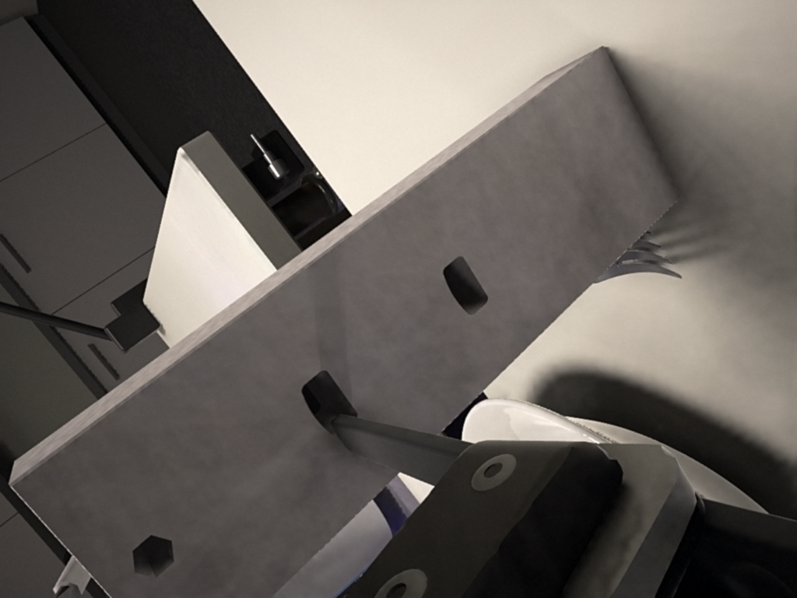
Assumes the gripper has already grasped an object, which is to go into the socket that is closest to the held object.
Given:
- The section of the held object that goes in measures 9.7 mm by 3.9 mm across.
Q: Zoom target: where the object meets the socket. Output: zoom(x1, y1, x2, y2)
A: zoom(250, 310, 480, 540)
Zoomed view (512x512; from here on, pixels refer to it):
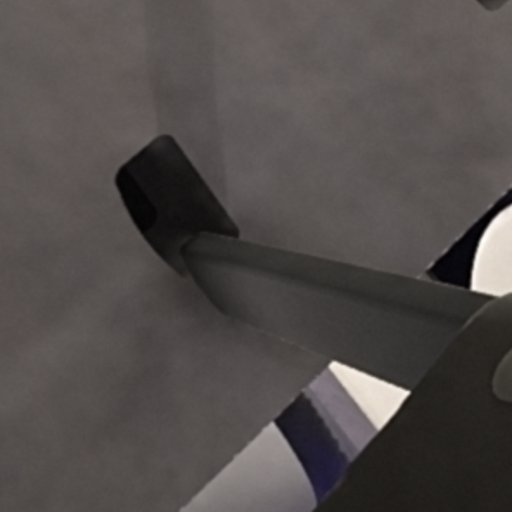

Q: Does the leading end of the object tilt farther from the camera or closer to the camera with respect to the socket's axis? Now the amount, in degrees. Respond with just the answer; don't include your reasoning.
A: Farther, 1°

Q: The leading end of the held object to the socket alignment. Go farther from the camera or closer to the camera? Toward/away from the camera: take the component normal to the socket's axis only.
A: Closer

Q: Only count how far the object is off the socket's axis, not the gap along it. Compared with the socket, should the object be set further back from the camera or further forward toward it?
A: Further forward

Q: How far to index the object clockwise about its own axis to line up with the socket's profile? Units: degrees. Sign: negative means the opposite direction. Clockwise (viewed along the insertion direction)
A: -1

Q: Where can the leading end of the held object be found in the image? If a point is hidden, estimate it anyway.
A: [206, 272]

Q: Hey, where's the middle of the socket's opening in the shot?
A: [175, 210]

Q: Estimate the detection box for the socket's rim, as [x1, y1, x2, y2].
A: [115, 135, 239, 279]

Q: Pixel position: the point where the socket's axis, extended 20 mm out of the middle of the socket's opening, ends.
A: [261, 230]

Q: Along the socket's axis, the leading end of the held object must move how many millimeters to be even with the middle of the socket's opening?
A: 1 mm

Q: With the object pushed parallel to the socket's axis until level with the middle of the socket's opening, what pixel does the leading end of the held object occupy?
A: [201, 270]

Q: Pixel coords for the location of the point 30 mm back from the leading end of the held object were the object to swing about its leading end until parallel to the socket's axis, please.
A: [352, 318]
